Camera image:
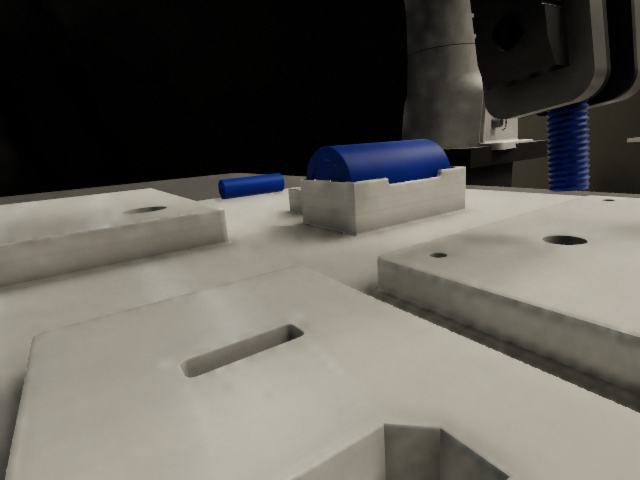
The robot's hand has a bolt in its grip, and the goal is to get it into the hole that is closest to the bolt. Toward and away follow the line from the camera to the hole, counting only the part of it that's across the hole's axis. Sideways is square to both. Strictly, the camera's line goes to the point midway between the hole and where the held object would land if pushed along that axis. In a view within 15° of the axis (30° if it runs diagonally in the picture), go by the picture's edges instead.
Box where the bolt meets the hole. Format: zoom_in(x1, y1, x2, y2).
zoom_in(450, 90, 640, 280)
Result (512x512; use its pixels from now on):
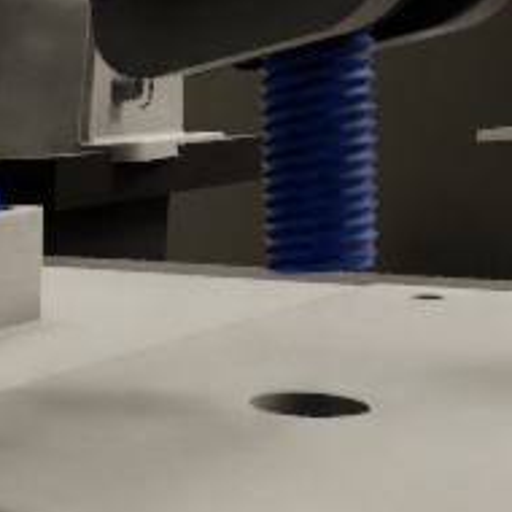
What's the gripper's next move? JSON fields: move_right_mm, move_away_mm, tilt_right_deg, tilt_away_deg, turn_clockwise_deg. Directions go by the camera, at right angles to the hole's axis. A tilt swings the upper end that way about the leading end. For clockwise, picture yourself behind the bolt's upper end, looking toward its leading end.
{"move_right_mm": 0.0, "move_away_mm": -0.1, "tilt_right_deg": 5, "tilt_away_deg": -1, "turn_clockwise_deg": 0}
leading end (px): (319, 267)
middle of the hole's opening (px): (307, 403)
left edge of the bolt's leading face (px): (263, 272)
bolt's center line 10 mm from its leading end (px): (317, 148)
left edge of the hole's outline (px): (248, 399)
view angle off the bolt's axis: 83.6°
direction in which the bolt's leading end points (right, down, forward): [0.14, 0.97, 0.18]
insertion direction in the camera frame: [0.07, 0.97, 0.24]
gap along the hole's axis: 12.0 mm
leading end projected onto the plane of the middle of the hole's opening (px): (307, 403)
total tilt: 5.5°
